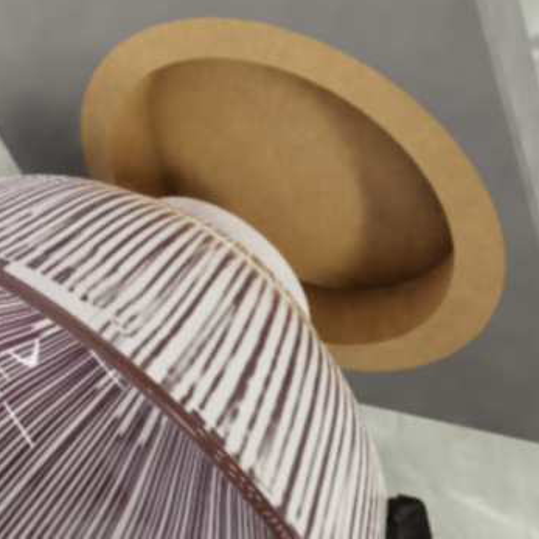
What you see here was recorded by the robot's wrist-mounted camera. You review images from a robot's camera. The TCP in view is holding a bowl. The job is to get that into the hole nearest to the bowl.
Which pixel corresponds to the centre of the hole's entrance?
(259, 215)
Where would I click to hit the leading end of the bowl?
(212, 283)
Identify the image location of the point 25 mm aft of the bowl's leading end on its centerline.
(153, 361)
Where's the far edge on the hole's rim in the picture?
(208, 296)
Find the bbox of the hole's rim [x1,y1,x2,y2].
[109, 57, 454, 344]
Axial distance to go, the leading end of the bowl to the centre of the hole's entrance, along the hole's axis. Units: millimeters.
2.9 mm
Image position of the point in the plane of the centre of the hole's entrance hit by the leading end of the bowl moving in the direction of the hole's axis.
(217, 274)
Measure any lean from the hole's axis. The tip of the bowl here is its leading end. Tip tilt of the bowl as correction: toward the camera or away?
As correction, the tip should be tilted 5° toward the camera.
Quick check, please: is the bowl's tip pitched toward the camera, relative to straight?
No
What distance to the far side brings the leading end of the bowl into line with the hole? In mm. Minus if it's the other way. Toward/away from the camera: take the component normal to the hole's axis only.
-27.3
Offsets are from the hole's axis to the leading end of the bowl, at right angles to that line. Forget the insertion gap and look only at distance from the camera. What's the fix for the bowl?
Move it toward the camera.
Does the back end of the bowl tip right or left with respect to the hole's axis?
left
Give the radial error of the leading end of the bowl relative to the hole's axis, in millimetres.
27.3
